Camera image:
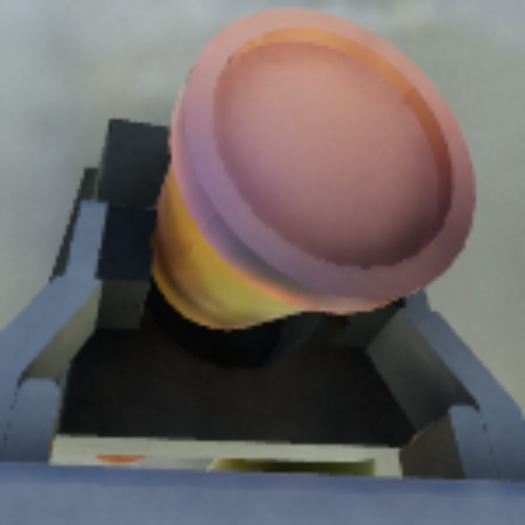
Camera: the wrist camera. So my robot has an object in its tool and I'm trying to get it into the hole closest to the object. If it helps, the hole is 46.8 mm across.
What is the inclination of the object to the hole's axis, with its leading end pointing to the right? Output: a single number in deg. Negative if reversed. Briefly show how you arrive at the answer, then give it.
Leading end at (223, 246)
50 mm back along its center line: (325, 144)
If it were straight, that would be at (307, 135)
The difference has a component of 17.3 px to the right
At about 5.92 px/mm, that's 17.3 / 5.92 = 2.9 mm
Its tail end leans asin(2.9 / 50) = 3° that way, so its leading end points to the left
Answer: -3
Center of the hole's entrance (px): (236, 258)
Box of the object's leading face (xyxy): [146, 174, 294, 330]
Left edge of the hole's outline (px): (136, 247)
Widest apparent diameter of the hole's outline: 206 px
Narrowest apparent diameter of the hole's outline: 187 px
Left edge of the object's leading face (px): (146, 236)
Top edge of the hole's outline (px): (237, 168)
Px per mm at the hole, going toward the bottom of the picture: 4.2
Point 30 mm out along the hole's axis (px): (280, 206)
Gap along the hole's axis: 7.2 mm
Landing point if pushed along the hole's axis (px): (215, 257)
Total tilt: 4 deg
